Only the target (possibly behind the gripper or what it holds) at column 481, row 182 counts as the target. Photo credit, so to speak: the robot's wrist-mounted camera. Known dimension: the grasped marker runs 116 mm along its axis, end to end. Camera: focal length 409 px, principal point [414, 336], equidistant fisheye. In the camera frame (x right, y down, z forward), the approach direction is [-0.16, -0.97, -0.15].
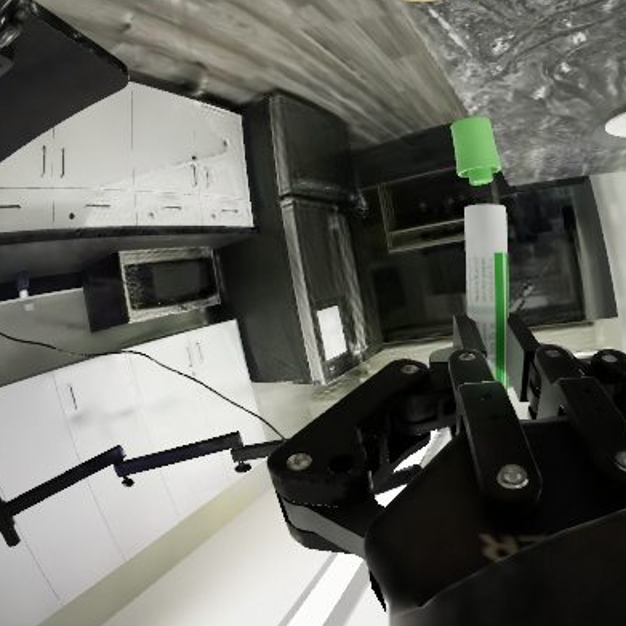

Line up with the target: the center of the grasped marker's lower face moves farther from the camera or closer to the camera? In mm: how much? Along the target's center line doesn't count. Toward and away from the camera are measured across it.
Hard to tell from this view: somewhere between 3.0 mm closer and 12.0 mm farther. I'd look again from closer, or from another side.

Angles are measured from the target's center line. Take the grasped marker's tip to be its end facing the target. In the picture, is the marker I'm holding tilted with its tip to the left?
No

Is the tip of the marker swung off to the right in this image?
Yes.
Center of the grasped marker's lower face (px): [485, 206]
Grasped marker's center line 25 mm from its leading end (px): [487, 267]
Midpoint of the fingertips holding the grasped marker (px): [485, 335]
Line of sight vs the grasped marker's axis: 82 degrees
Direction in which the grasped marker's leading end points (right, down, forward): [-0.04, -0.99, -0.17]
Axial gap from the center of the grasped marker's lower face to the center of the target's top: 11.1 mm
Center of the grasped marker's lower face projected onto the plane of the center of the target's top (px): [480, 180]
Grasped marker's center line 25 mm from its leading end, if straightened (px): [494, 267]
